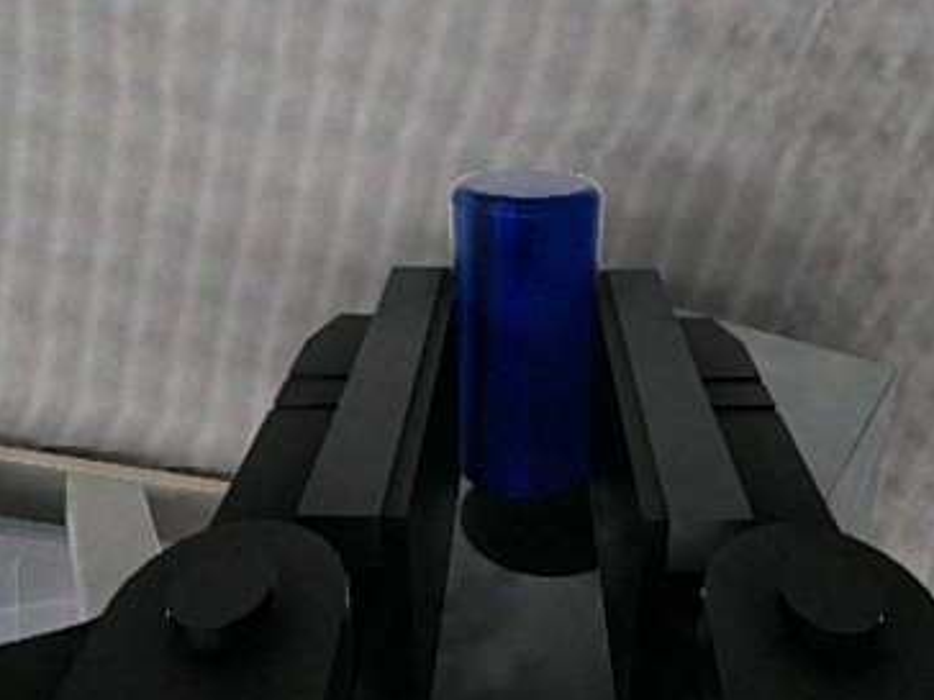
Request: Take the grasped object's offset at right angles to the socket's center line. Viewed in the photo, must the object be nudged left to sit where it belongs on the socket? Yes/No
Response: No
